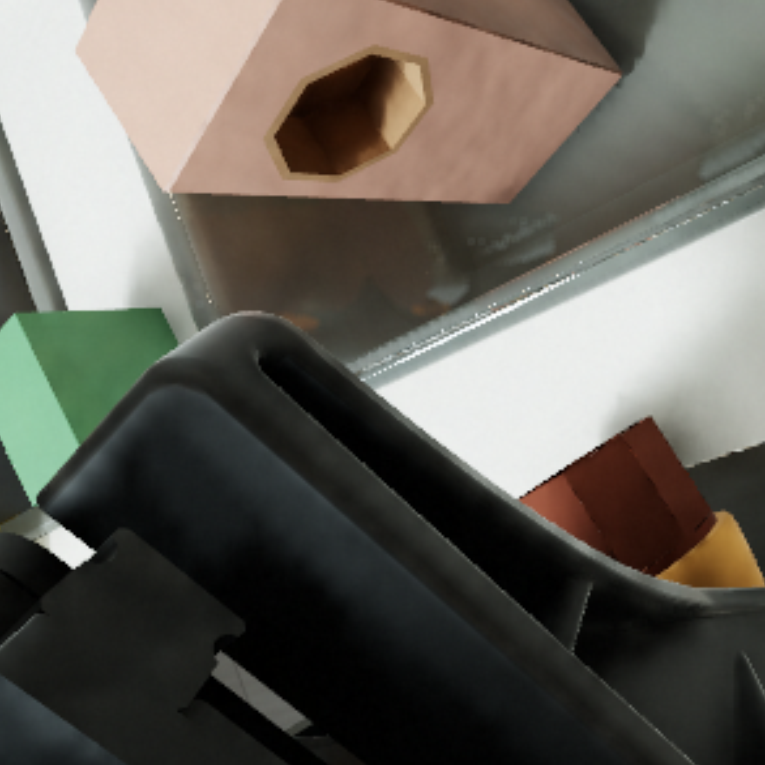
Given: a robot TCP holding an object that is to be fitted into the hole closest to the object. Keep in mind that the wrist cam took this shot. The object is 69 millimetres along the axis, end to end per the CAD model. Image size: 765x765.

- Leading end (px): (576, 458)

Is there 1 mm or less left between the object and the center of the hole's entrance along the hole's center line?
No
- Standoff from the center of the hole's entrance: 81.5 mm
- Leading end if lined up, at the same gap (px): (584, 453)
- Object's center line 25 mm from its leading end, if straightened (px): (654, 572)
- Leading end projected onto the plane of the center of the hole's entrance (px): (346, 124)

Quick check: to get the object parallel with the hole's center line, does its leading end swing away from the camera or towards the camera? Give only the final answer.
Away

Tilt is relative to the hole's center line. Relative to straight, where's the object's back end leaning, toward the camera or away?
It's leaning away from the camera.
